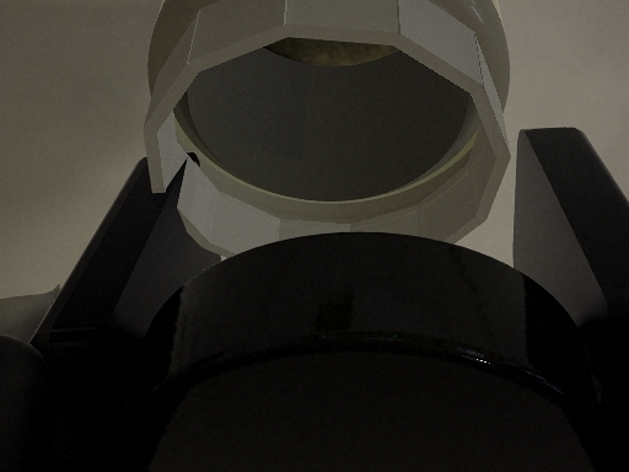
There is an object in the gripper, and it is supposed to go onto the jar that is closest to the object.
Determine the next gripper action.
Swing the object's rear end 7.6° further from the camera, pivoting on its leading end. Shift the object 4.0 mm to the left and 11.2 mm nearer to the camera. Then guide it straight on.
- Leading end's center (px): (360, 390)
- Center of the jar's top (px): (324, 177)
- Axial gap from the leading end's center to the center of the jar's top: 19.2 mm
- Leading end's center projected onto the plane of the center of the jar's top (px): (359, 243)
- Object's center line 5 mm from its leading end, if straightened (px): (360, 436)
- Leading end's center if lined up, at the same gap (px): (318, 331)
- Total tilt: 7.6°
